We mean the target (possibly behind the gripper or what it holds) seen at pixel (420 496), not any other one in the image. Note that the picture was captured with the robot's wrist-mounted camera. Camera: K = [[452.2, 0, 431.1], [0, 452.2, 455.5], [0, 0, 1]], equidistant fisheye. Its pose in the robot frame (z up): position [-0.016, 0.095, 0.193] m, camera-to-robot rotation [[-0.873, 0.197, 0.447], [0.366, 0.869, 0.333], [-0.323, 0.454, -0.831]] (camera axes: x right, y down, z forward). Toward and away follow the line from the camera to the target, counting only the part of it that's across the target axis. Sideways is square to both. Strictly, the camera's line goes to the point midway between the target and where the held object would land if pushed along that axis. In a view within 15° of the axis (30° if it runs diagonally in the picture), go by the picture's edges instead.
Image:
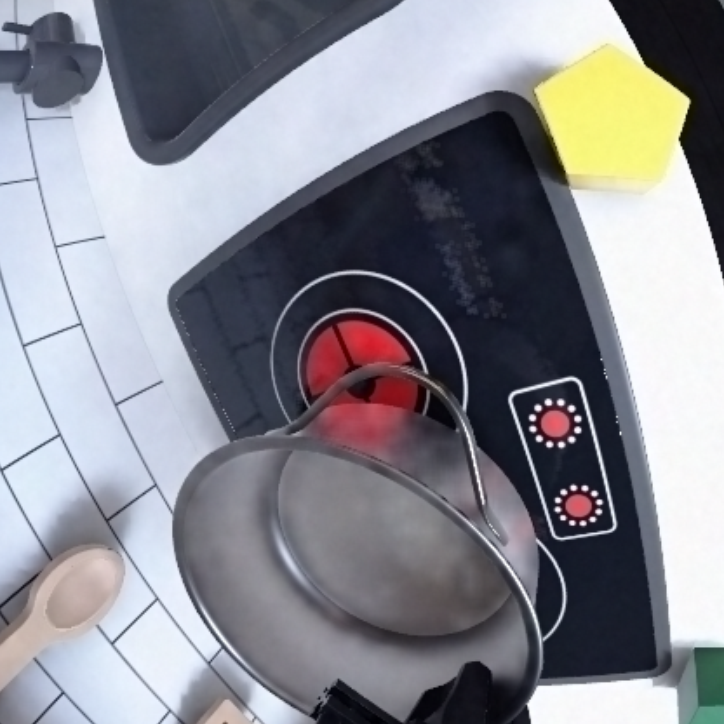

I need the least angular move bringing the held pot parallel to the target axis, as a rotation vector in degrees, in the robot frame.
[-3, 4, 0]
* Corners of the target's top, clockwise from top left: (173, 300), (507, 105), (658, 669), (380, 675)
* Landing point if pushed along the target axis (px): (421, 491)

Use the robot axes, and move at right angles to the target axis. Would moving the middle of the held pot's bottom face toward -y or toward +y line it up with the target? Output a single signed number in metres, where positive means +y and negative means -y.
+0.002

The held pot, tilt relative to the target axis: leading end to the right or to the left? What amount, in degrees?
0°

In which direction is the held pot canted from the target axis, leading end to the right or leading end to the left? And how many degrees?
0°
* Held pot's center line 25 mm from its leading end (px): (365, 578)

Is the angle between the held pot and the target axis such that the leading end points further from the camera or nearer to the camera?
Further

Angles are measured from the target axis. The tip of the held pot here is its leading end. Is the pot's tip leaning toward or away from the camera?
It's leaning away from the camera.

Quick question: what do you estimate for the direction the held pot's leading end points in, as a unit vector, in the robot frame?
[0.06, 0.05, -1.00]
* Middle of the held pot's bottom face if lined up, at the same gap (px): (389, 542)
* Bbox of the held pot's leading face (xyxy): [281, 414, 521, 631]
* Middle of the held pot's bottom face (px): (391, 538)

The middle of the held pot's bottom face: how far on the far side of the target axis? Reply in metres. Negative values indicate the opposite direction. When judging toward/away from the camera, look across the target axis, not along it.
-0.003

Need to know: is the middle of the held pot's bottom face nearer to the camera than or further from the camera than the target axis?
Nearer
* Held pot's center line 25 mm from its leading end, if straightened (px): (362, 581)
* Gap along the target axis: 0.034 m
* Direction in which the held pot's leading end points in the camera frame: [0.28, -0.40, 0.87]
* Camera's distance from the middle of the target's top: 19.8 cm

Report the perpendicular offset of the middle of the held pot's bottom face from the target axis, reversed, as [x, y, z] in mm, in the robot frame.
[1.8, 2.0, 0.0]
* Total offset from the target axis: 0.003 m
